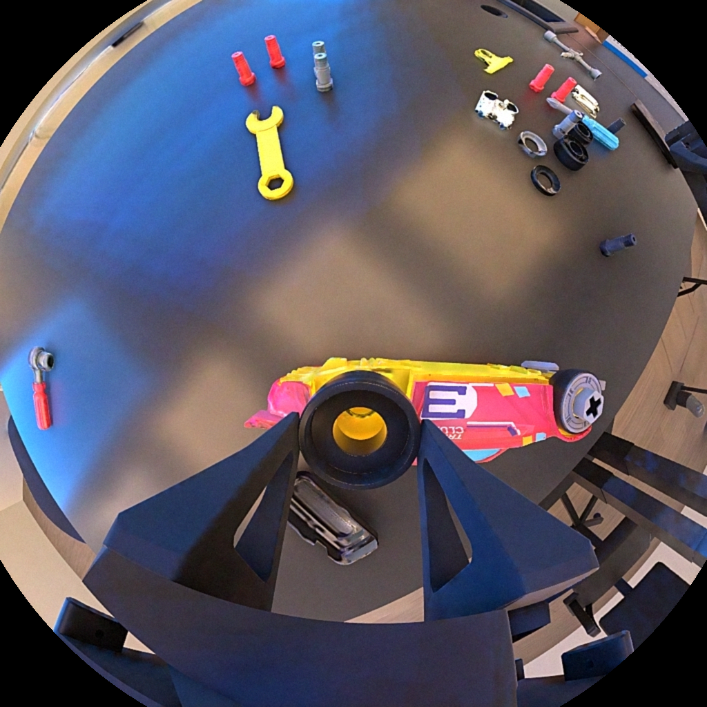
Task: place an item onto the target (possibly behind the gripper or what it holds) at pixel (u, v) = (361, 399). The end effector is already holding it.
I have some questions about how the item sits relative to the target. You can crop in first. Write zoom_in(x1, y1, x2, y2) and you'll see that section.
zoom_in(270, 370, 420, 520)
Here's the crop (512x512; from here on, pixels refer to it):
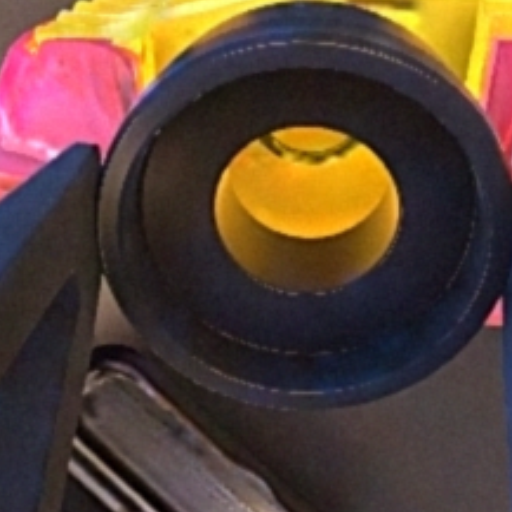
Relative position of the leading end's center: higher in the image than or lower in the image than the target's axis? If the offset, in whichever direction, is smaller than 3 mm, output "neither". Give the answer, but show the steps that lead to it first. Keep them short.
Leading end at (309, 163), target at (311, 101)
Gap along the axis ≈ 16.7 mm
Pushed straight on, it lands at (308, 132)
Its miss has a component of 30.7 px toward the bottom of the picture
Scale that way ≈ 6.6 px/mm
Offset = 30.7 / 6.6 = 4.7 mm
Answer: Lower
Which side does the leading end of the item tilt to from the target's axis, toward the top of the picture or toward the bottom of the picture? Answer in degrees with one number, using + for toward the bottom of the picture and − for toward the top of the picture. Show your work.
Leading end at (309, 163)
20 mm back along its center line: (305, 231)
If it were straight, that would be at (310, 213)
The difference has a component of 17.9 px toward the bottom of the picture
At about 8.42 px/mm, that's 17.9 / 8.42 = 2.1 mm
Its rear end leans asin(2.1 / 20) = 6° that way, so its leading end points toward the top of the picture
Answer: -6
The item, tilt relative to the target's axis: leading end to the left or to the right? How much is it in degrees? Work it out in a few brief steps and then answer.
Leading end at (309, 163)
20 mm back along its center line: (305, 231)
If it were straight, that would be at (310, 213)
The difference has a component of 4.9 px to the left
At about 9.07 px/mm, that's 4.9 / 9.07 = 0.5 mm
Its rear end leans asin(0.5 / 20) = 1° that way, so its leading end points to the right
Answer: 1 degree right
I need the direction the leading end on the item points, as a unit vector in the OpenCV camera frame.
[0.05, -0.16, 0.99]
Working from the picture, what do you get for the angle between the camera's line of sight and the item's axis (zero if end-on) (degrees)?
22
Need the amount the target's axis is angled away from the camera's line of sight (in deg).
13
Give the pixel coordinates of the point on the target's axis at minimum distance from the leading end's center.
(312, 129)
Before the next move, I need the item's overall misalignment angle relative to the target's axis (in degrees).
6
